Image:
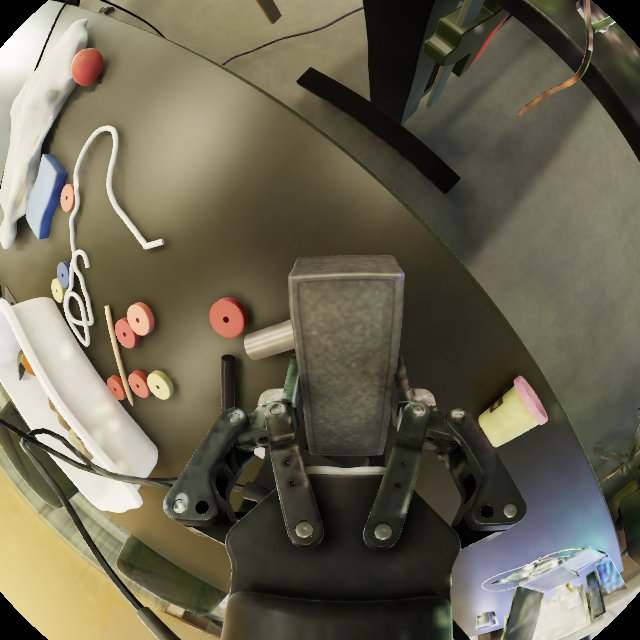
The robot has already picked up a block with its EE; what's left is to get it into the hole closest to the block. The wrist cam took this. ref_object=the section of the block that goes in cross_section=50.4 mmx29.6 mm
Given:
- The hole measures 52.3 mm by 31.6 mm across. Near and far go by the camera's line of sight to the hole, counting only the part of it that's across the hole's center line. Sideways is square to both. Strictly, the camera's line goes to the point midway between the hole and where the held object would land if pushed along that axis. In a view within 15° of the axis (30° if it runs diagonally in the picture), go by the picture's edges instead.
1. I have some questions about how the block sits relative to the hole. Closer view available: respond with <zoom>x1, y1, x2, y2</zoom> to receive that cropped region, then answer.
<zoom>210, 250, 510, 550</zoom>
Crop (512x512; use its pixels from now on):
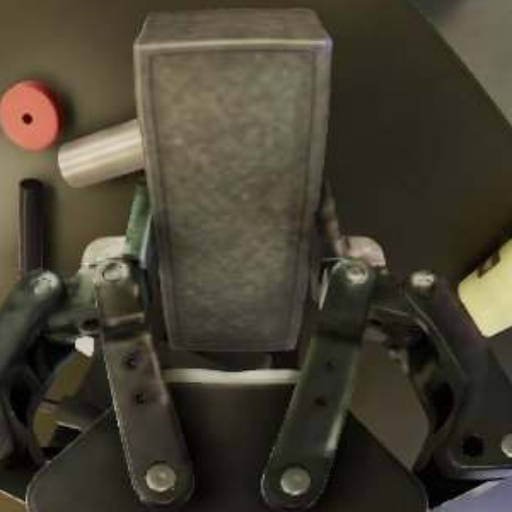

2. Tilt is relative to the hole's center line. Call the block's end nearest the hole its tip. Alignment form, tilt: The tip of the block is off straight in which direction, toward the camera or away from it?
The tip is off straight by 15.5° away from the camera.

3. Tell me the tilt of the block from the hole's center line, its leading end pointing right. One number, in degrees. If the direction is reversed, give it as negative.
19.6

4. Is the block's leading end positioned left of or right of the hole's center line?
left

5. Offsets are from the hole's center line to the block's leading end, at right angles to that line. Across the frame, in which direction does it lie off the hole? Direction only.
left

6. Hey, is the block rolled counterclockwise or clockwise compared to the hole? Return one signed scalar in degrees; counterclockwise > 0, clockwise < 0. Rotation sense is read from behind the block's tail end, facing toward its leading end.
10.3

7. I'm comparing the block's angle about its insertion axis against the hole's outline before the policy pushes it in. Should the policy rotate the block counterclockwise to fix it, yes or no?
No.
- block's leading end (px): [232, 325]
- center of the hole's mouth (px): [217, 357]
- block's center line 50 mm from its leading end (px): [233, 237]
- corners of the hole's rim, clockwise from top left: [172, 311], [272, 354], [265, 405], [153, 359]
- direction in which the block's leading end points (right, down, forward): [0.05, 0.88, 0.47]
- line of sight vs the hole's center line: 44.2 deg
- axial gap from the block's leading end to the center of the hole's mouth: 22.9 mm
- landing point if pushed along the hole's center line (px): [210, 356]
